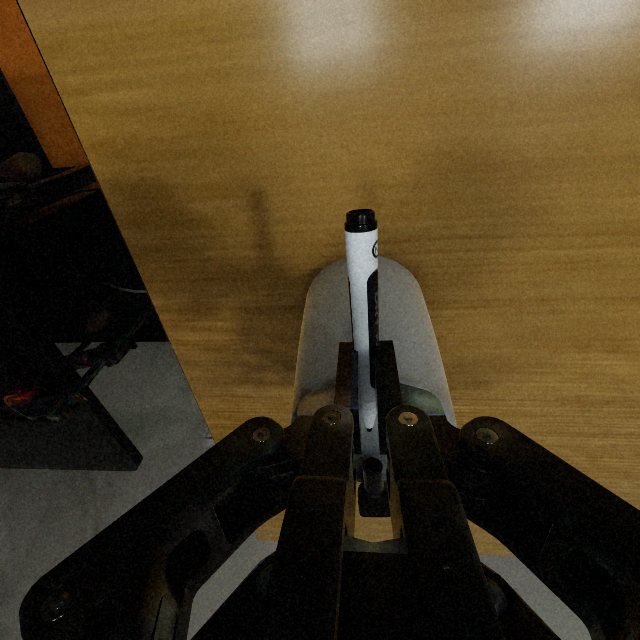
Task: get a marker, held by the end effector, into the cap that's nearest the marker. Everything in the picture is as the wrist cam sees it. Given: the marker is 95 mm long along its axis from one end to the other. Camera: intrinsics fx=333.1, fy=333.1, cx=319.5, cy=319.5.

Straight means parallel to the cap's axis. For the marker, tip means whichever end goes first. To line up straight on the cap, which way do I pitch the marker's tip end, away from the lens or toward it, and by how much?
Away from the lens, 8°

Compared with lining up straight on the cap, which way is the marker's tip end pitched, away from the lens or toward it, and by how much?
Toward the lens, 8°

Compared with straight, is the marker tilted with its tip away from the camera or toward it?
It's tilted with its tip toward the camera.
